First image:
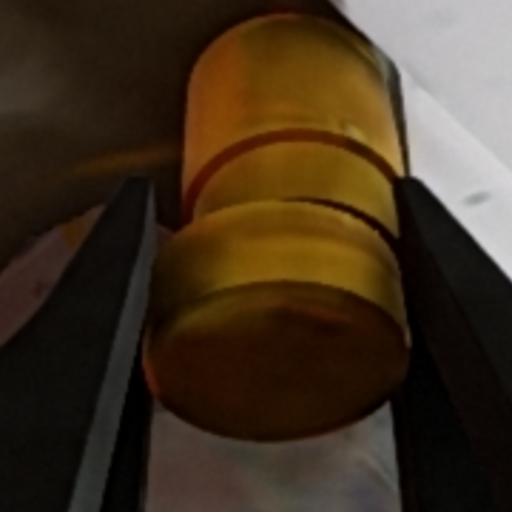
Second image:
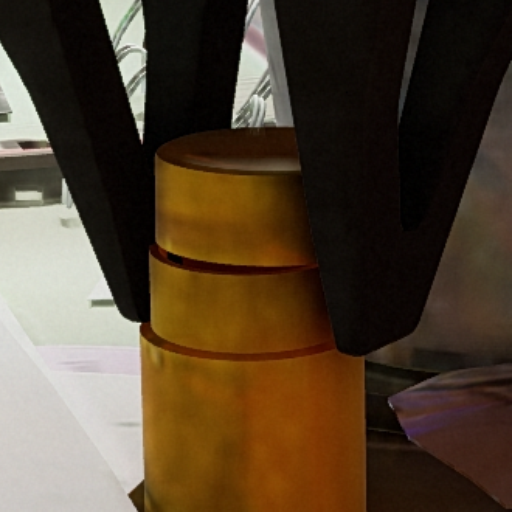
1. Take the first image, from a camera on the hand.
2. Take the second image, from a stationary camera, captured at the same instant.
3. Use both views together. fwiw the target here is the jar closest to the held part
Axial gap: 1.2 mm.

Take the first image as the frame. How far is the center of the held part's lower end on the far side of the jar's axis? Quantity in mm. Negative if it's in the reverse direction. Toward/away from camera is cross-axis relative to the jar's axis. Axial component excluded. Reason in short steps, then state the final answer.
The first image: leading end at [273, 292], jar at [299, 280]
The second image: leading end at [273, 238], jar at [249, 246]
Let g be the gap along the axis, d the offset away from the first image's camera, and s the offset to the right in the first image
s ≈ -3.0 mm
In the first image it looks 1.2 mm out along the axis: 0.71 g + 0.71 d + 0.01 s = 1.2
In the second image it looks 0.9 mm out along the axis: 0.96 g + 0.25 d + 0.13 s = 0.9
Solving: g = 1.2 mm, d = 0.5 mm
So: 0.5

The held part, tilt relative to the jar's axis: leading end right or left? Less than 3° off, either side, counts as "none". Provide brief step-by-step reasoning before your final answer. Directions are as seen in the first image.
Leading end at [273, 292]
10 mm back along its center line: [277, 363]
If it were straight, that would be at [276, 360]
The difference has a component of 0.9 px right
At about 9.46 px/mm, that's 0.9 / 9.46 = 0.1 mm
Its back end leans asin(0.1 / 10) = 1° that way, so its leading end points left
So: none

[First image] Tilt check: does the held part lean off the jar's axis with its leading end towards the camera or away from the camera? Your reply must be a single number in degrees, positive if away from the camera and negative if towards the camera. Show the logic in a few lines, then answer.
Leading end at [273, 292]
10 mm back along its center line: [277, 363]
If it were straight, that would be at [276, 360]
The difference has a component of 3.3 px away from the camera
At about 6.19 px/mm, that's 3.3 / 6.19 = 0.5 mm
Its back end leans asin(0.5 / 10) = 3° that way, so its leading end points towards the camera
So: -3
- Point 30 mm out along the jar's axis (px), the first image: [312, 504]
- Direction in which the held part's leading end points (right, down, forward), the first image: [-0.02, -0.71, 0.70]
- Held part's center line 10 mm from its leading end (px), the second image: [272, 157]
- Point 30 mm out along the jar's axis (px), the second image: [244, 5]
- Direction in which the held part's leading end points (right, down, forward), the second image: [0.03, 0.98, 0.20]
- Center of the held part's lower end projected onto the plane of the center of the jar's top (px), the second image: [273, 247]
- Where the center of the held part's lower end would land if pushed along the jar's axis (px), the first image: [273, 285]

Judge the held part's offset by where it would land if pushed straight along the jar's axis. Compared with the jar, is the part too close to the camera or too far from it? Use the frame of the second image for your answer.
Too close

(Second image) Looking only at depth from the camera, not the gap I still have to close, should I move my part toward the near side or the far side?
Toward the far side.
